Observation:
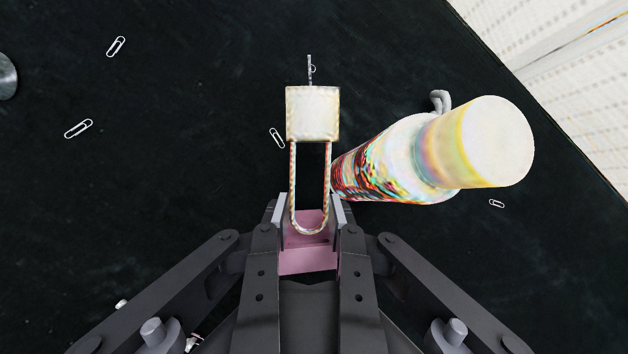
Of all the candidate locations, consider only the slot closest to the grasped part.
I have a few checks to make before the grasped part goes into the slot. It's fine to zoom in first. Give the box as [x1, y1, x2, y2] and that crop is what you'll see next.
[200, 80, 410, 290]
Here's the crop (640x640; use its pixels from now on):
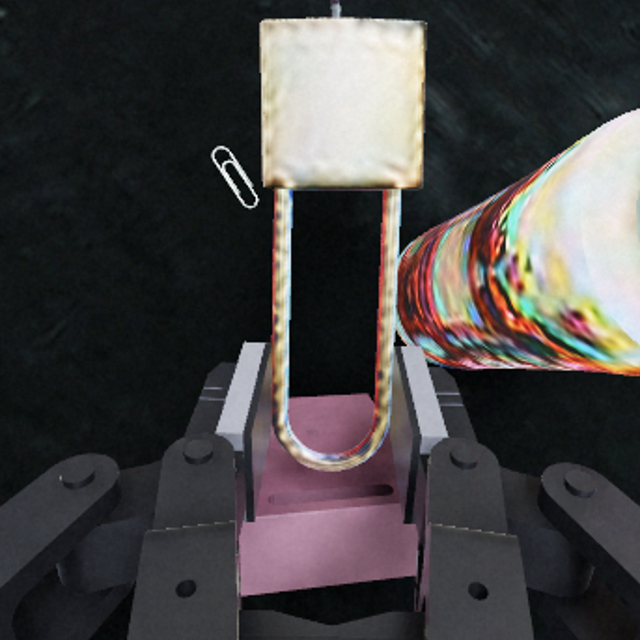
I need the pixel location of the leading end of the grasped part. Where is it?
(330,470)
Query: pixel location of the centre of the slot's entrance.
(331,494)
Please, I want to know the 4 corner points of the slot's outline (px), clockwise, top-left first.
(267,494), (390,483), (396,494), (268,506)
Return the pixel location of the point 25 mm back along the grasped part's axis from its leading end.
(330,374)
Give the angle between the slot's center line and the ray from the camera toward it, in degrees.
60
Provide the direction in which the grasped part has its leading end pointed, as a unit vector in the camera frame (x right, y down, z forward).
[0.00, 0.99, 0.14]
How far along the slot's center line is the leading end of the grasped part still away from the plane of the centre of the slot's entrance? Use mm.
3.5 mm
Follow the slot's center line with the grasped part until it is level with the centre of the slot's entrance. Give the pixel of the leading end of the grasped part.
(330,483)
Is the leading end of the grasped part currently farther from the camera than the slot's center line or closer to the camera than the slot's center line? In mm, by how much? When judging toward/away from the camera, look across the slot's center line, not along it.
5.4 mm farther
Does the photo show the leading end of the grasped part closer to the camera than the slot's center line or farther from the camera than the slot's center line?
Farther
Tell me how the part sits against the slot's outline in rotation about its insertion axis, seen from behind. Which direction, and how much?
Clockwise, 10 degrees
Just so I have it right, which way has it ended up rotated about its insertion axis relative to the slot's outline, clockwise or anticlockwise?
Clockwise
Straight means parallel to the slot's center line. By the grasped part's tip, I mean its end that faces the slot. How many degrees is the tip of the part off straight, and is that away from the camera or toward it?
2°, toward the camera
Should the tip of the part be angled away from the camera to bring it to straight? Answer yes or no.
yes
